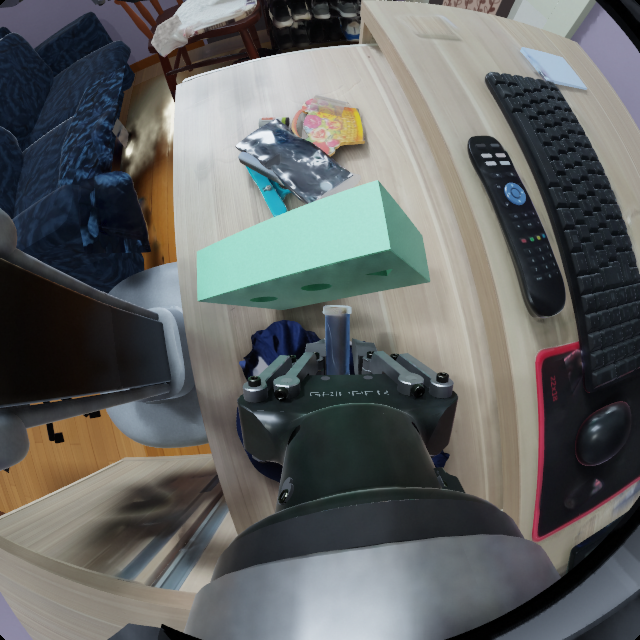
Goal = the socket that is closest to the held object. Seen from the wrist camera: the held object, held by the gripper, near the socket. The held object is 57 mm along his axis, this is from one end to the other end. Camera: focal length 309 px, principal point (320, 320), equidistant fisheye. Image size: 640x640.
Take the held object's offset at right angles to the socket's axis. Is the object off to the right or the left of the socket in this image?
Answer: The right
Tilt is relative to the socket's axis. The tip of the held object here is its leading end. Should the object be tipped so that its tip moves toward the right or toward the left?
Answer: Its tip should move toward the left.
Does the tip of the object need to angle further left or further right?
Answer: Further left
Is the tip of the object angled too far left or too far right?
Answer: Too far right
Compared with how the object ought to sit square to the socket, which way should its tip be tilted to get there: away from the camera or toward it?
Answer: Away from the camera
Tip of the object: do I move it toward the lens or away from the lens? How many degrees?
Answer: Away from the lens, 12°
